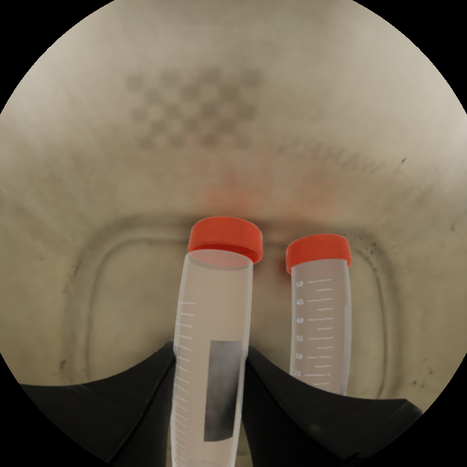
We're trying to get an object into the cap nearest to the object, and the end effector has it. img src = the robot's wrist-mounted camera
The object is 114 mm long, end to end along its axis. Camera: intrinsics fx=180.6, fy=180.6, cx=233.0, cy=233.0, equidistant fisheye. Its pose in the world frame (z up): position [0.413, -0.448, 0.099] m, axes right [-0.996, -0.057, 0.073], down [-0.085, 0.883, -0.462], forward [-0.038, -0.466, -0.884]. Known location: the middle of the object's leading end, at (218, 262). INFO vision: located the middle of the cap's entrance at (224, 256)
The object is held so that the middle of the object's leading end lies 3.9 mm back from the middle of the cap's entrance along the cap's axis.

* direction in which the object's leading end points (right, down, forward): [0.07, -0.89, 0.46]

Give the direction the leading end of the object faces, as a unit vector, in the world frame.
[-0.01, -1.00, 0.01]
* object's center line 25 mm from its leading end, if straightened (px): (214, 319)

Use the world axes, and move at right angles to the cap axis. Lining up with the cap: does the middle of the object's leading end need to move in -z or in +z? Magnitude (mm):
3.4 mm -z

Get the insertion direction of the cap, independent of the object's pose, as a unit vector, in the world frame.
[0.00, -1.00, 0.03]
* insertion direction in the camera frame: [0.06, -0.90, 0.44]
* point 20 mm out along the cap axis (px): (221, 299)

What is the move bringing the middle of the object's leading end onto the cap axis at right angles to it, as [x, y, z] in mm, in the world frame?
[-2.4, -0.1, -3.4]

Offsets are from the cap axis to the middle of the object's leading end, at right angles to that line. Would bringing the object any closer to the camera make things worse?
Yes

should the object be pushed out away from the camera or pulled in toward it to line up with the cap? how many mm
pushed out away from the camera, 3.3 mm
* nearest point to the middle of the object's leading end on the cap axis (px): (224, 264)

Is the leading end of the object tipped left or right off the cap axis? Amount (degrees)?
1° right

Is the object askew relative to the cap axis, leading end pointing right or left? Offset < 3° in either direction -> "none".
none

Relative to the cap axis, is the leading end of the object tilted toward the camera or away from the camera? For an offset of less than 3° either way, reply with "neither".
neither

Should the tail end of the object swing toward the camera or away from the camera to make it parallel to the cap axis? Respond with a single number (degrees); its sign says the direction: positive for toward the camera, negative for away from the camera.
-1
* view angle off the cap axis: 72°
